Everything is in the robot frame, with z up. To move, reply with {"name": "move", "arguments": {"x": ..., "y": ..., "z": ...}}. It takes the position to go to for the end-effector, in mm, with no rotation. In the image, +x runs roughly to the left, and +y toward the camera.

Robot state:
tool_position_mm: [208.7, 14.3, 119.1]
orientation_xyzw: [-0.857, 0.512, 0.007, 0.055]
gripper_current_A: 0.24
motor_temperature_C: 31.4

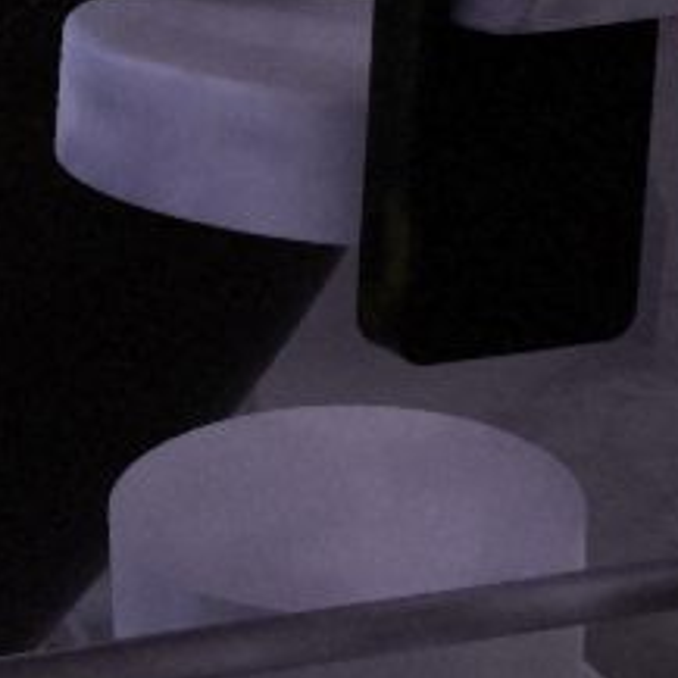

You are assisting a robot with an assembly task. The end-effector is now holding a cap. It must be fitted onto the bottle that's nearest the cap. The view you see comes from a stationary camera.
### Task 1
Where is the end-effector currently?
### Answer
[208.7, 14.3, 119.1]

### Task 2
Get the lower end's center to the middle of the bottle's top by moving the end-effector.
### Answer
{"name": "move", "arguments": {"x": 208.3, "y": 14.2, "z": 89.5}}

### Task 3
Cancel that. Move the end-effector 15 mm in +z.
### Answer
{"name": "move", "arguments": {"x": 208.7, "y": 14.3, "z": 134.1}}
